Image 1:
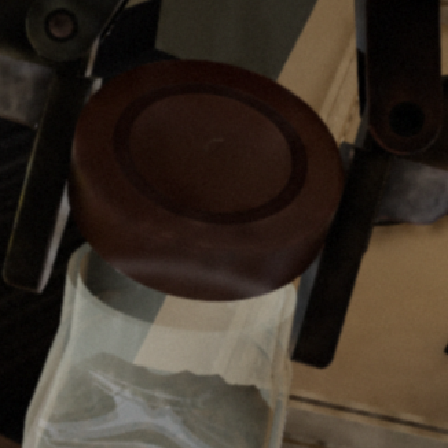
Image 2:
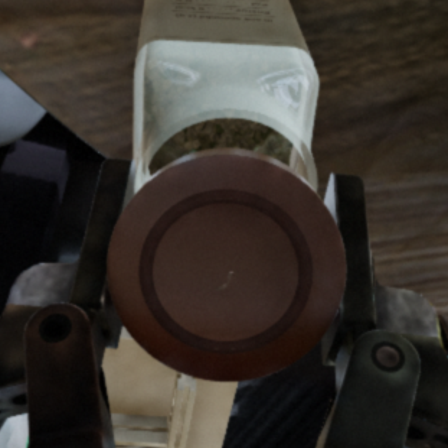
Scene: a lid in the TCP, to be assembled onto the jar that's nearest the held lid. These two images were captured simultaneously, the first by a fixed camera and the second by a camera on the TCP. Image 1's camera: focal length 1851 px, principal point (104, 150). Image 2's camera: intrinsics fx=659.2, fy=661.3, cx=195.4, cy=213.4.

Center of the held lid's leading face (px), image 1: (197, 200)
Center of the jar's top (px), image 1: (182, 280)
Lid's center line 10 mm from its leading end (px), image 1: (208, 160)
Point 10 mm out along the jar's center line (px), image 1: (191, 226)
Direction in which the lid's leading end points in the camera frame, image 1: [-0.14, 0.69, 0.71]
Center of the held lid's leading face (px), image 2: (226, 255)
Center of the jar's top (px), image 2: (225, 191)
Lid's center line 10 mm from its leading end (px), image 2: (225, 270)
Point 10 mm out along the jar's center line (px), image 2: (228, 219)
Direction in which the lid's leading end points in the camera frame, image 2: [0.06, -0.22, 0.97]
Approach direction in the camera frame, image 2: [-0.01, -0.58, 0.81]
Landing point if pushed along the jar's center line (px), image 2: (223, 222)
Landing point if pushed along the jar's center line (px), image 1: (188, 260)
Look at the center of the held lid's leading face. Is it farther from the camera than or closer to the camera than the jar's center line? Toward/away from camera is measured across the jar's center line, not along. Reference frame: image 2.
Farther
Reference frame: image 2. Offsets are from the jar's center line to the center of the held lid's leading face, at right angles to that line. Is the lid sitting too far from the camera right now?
Yes
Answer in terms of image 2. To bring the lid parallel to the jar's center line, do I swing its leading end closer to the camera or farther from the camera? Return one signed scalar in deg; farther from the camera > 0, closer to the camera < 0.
-23.2
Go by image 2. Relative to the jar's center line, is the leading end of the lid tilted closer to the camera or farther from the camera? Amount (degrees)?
23.2° farther
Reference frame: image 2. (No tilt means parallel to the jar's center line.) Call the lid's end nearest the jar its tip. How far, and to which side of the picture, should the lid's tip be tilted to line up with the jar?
2.2° to the left
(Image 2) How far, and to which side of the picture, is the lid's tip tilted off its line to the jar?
2.2° to the right
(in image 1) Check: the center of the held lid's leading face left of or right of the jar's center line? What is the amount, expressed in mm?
0 mm
